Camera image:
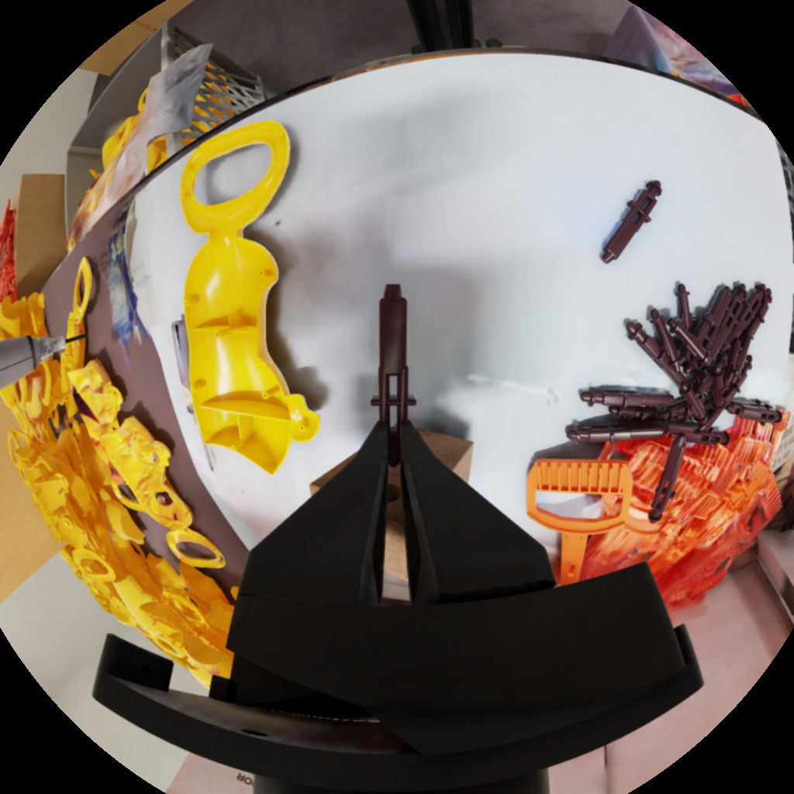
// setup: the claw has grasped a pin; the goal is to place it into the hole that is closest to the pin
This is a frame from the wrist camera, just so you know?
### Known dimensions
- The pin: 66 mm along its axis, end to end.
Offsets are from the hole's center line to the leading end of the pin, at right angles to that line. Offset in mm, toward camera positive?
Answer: 3 mm
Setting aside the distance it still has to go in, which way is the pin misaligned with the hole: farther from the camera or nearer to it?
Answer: Nearer
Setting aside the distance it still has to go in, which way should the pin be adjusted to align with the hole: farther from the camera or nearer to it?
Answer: Farther
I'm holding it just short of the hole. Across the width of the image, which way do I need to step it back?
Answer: To the left.
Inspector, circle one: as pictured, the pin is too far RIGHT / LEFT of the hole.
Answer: Right
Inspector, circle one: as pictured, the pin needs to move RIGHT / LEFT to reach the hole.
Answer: Left
